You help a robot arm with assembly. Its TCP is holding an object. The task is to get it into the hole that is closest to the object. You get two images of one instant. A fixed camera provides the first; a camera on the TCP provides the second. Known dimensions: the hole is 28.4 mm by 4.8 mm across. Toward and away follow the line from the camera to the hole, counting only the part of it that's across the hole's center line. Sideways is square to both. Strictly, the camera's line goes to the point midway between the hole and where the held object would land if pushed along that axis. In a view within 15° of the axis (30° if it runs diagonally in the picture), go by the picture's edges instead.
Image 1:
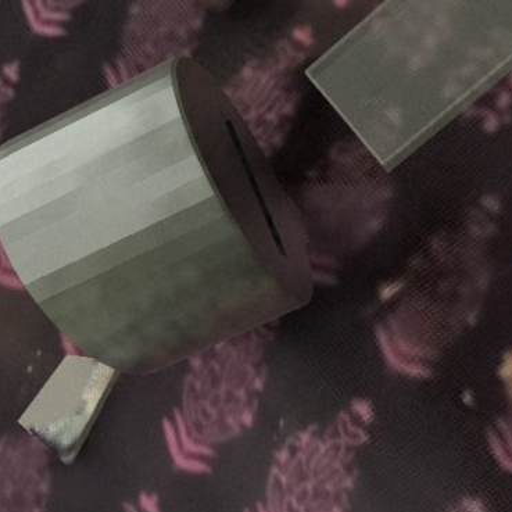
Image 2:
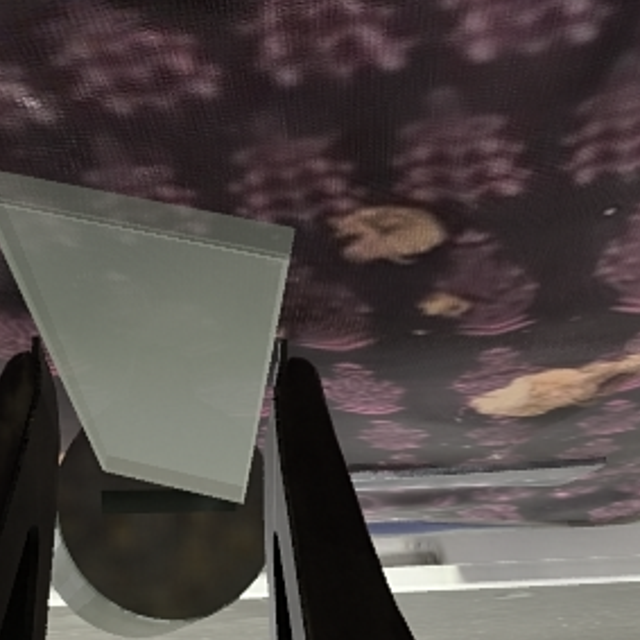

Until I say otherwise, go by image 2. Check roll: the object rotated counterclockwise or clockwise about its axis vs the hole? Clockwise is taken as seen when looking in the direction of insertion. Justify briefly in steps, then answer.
Across its leading end, its midline runs from (105, 463) to (244, 495)
Matched to the hole, that would run from (103, 484) to (246, 474)
So it's rolled about 17° clockwise
=> clockwise
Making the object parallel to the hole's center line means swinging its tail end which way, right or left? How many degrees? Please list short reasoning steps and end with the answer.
Leading end at (174, 479)
50 mm back along its center line: (162, 401)
If it were straight, that would be at (255, 392)
The difference has a component of 90.2 px left
At about 7.03 px/mm, that's 90.2 / 7.03 = 12.8 mm
Its tail end leans asin(12.8 / 50) = 15° that way, so its leading end points right
=> 15° right
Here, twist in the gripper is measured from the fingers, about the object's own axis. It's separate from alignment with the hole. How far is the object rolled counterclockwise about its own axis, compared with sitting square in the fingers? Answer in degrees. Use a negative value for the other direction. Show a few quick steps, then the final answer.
Across its leading end, its midline runs from (105, 463) to (244, 495)
Square in the fingers, that would run from (103, 478) to (246, 479)
So it's rolled about 13° clockwise
=> -13
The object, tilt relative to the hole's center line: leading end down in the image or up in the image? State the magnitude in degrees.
2° up
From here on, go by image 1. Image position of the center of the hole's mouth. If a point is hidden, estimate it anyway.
(254, 184)
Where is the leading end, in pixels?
(344, 120)
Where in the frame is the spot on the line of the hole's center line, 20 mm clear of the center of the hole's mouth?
(354, 137)
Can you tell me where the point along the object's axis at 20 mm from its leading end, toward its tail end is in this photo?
(432, 45)
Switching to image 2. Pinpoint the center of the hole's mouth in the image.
(169, 500)
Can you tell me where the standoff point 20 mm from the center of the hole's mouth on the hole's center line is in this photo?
(192, 477)
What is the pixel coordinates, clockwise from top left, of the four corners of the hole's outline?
(100, 490), (234, 488), (236, 511), (101, 513)
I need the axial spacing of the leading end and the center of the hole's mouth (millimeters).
19.6
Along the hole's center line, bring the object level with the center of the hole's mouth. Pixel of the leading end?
(152, 502)
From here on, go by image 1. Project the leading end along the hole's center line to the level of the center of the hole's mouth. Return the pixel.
(246, 167)
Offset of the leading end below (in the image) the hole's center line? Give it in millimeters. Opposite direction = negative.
-3.3
